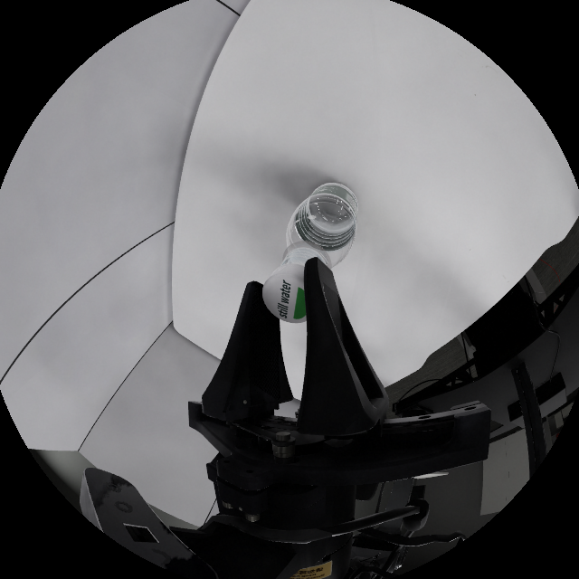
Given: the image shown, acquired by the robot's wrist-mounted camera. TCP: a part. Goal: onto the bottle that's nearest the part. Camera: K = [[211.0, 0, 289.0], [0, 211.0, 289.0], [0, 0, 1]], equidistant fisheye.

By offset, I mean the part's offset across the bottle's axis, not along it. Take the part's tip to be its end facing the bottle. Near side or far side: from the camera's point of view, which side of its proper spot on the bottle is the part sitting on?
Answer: Far side
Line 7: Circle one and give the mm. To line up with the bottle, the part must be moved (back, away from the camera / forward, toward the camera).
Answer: Forward, toward the camera, 2.3 mm
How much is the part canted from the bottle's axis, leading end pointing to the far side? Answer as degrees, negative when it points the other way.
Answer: 4
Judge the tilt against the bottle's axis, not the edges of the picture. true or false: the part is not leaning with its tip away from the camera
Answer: false
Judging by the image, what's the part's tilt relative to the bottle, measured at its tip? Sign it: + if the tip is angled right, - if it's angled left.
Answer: 5°
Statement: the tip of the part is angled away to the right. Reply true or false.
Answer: true
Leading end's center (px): [295, 289]
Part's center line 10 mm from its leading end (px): [289, 298]
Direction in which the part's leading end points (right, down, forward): [0.35, -0.50, 0.79]
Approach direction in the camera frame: [0.30, -0.59, 0.75]
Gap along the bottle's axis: 6.3 mm
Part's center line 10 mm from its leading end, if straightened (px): [290, 300]
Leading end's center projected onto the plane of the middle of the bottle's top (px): [298, 282]
